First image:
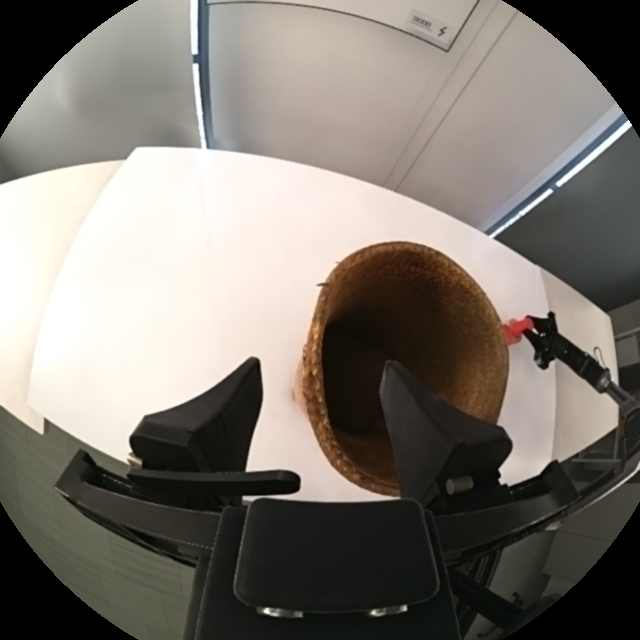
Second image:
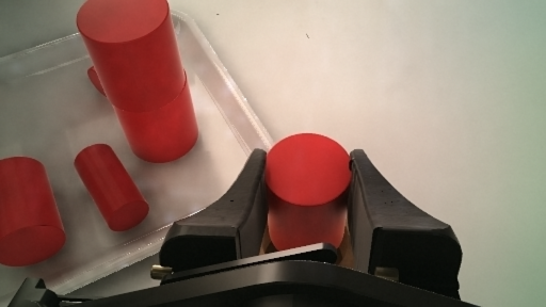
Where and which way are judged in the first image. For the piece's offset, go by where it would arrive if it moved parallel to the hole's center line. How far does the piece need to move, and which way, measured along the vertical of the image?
3.0 mm toward the bottom
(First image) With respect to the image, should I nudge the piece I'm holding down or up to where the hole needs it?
down
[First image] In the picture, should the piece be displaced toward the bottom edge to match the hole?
Yes
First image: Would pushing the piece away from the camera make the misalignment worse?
No
